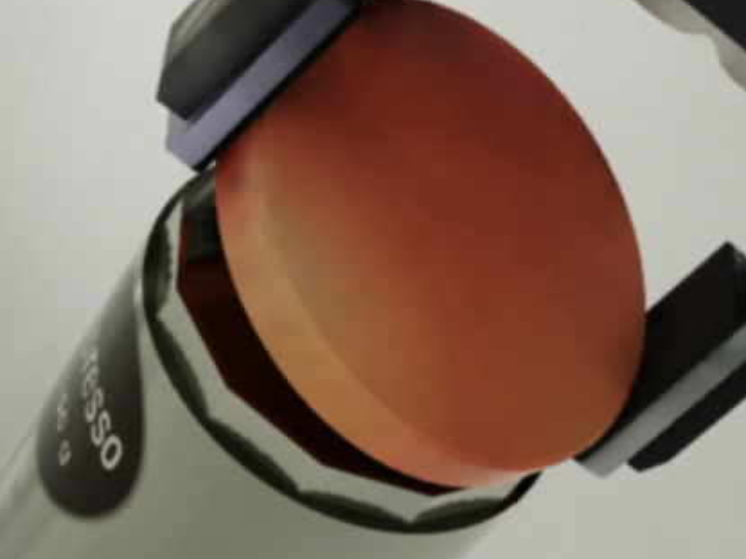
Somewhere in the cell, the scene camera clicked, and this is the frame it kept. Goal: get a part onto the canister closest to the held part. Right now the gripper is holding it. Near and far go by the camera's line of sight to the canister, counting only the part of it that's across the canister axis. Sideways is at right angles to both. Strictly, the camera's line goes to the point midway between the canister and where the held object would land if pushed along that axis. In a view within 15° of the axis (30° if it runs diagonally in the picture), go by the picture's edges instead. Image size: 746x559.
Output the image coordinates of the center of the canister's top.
(380, 303)
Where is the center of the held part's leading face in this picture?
(417, 249)
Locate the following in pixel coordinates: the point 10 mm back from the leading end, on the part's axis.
(460, 224)
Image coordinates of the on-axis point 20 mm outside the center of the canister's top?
(437, 227)
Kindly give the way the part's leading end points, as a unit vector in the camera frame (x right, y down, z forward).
[-0.59, 0.35, 0.73]
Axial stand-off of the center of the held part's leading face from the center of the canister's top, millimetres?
13.6 mm
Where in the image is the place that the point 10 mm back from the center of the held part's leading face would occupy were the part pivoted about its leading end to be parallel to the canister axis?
(447, 210)
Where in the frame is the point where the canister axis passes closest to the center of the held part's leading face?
(418, 252)
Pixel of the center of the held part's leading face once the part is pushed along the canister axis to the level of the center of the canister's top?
(378, 300)
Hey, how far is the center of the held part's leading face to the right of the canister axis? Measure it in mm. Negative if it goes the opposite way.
-0.5
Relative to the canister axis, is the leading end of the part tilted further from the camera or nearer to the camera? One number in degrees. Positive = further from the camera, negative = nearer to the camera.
2
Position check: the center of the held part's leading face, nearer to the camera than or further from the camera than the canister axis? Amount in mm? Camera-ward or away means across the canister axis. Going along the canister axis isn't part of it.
Further, 0.4 mm
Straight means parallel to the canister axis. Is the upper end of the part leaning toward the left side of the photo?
No
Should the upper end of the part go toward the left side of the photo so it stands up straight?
Yes
